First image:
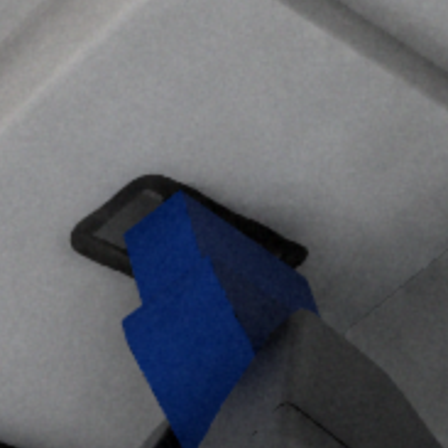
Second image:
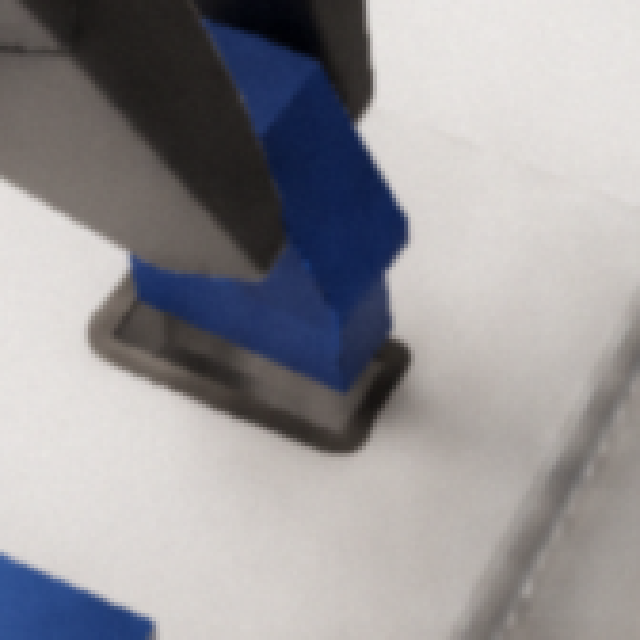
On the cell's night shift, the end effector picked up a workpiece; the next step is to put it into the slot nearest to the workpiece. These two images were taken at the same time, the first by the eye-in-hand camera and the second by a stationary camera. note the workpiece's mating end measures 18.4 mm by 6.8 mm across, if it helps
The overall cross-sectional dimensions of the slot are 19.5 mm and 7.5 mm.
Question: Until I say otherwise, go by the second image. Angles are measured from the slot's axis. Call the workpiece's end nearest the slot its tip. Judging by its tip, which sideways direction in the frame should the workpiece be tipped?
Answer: Left

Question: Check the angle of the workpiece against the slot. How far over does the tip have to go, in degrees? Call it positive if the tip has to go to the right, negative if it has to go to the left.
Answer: -4°

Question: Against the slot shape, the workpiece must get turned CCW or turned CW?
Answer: CCW

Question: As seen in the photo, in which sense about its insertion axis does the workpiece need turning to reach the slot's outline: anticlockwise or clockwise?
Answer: anticlockwise

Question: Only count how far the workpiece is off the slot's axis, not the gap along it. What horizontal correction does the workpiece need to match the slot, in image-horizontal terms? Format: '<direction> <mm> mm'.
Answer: left 1.4 mm

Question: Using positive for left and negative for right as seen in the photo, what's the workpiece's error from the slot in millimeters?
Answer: -1.4 mm

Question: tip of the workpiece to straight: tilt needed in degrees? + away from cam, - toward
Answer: +3°

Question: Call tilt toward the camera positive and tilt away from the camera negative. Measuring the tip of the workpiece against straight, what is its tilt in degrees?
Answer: +3°

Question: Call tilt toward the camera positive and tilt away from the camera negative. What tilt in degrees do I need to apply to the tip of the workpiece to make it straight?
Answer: -3°

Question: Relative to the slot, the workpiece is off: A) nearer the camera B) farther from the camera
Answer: B

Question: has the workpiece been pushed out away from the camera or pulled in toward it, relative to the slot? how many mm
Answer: pushed out away from the camera, 1.4 mm
